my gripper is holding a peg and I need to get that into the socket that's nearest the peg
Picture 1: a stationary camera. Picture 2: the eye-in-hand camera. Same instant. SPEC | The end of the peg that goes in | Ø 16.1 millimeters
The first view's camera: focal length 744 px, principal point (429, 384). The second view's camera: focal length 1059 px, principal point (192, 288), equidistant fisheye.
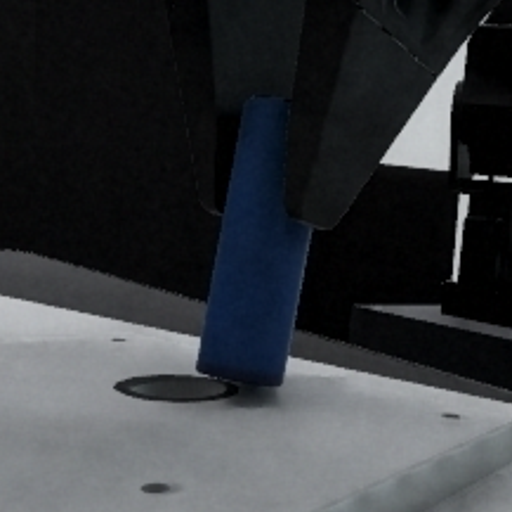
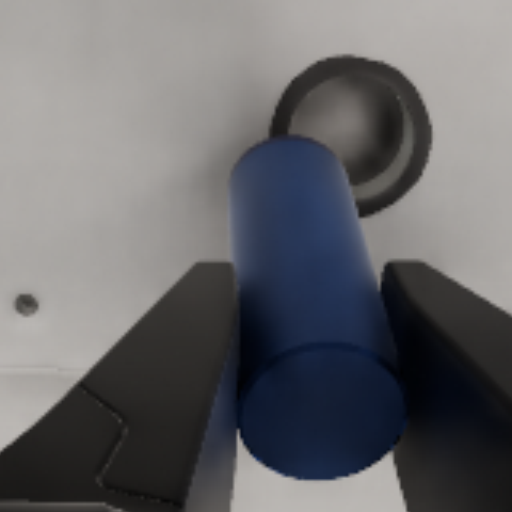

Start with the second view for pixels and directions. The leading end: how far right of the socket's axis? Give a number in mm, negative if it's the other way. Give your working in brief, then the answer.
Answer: Leading end at (287, 189), socket at (352, 138)
Gap along the axis ≈ 2.2 mm
Pushed straight in, it lands at (286, 185)
Its miss has a component of 64.0 px left
Scale that way ≈ 7.43 px/mm
Offset = 64.0 / 7.43 = 8.6 mm
Answer: -8.6
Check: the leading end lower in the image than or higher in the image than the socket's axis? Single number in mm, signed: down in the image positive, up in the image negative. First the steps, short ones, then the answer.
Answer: Leading end at (287, 189), socket at (352, 138)
Gap along the axis ≈ 2.2 mm
Pushed straight in, it lands at (286, 185)
Its miss has a component of 48.2 px down in the image
Scale that way ≈ 7.31 px/mm
Offset = 48.2 / 7.31 = 6.6 mm
Answer: 6.6
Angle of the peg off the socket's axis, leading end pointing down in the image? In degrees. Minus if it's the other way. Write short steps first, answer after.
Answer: Leading end at (287, 189)
50 mm back along its center line: (323, 416)
If it were straight, that would be at (329, 323)
The difference has a component of 96.7 px down in the image
At about 10.31 px/mm, that's 96.7 / 10.31 = 9.4 mm
Its rear end leans asin(9.4 / 50) = 11° that way, so its leading end points up in the image
Answer: -11
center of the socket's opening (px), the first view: (178, 387)
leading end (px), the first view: (239, 379)
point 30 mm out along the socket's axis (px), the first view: (183, 220)
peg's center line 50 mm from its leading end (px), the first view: (288, 111)
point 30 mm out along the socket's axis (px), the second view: (389, 191)
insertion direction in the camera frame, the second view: [0.01, -0.32, 0.95]
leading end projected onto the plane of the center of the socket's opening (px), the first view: (238, 391)
